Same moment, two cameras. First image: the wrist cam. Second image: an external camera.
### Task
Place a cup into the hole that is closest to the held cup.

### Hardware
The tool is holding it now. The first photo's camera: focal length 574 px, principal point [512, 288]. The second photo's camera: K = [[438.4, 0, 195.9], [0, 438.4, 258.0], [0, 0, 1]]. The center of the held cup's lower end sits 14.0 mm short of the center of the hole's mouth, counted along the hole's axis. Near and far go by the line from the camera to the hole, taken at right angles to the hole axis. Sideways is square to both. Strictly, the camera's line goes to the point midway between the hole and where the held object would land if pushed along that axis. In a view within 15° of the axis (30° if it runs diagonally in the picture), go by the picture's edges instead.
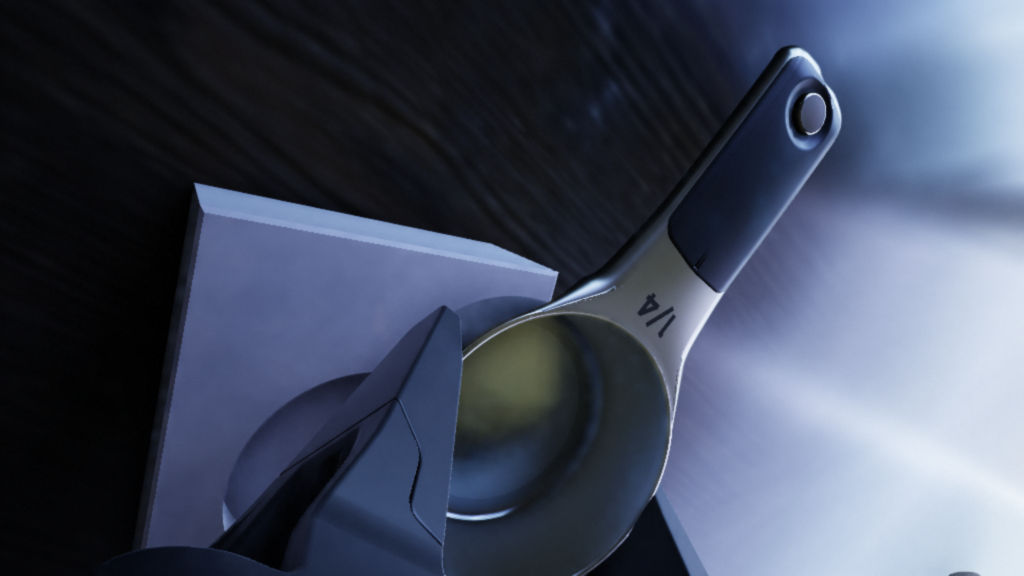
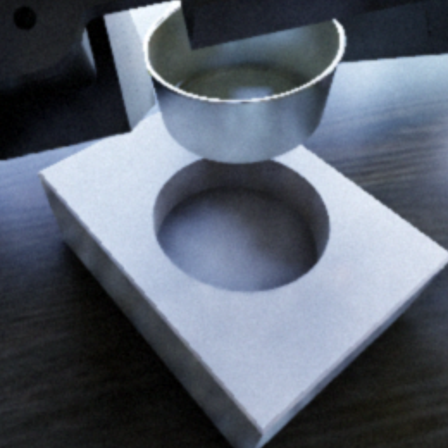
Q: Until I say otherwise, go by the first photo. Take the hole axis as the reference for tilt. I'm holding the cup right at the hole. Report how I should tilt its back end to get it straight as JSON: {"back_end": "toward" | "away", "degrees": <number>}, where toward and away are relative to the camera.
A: {"back_end": "away", "degrees": 6}
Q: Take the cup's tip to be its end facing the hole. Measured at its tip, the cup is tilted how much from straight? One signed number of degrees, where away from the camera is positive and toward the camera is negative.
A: +6°
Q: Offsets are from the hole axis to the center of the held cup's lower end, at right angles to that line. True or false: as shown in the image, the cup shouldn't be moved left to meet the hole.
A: False
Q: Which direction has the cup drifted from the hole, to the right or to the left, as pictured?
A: It has drifted to the right.
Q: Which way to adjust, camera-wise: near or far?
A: Far.
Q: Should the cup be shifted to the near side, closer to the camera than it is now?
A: No
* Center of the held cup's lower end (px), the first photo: [496, 409]
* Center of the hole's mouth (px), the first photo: [358, 486]
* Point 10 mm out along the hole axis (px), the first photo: [370, 510]
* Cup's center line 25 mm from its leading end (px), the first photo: [549, 458]
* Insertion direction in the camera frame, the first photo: [-0.49, -0.26, 0.83]
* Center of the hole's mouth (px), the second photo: [240, 215]
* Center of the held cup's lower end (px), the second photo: [241, 109]
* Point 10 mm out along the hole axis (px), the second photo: [244, 194]
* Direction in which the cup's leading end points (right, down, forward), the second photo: [0.09, 0.55, 0.83]
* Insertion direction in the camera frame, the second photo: [-0.02, 0.56, 0.83]
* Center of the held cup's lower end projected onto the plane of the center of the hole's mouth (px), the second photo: [237, 141]
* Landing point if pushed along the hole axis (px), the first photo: [470, 385]
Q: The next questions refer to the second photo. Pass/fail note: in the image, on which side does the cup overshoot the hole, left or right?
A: Left
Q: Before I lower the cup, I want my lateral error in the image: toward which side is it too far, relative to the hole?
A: The left.
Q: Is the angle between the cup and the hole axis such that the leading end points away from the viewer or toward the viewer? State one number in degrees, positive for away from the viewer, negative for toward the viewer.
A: 1
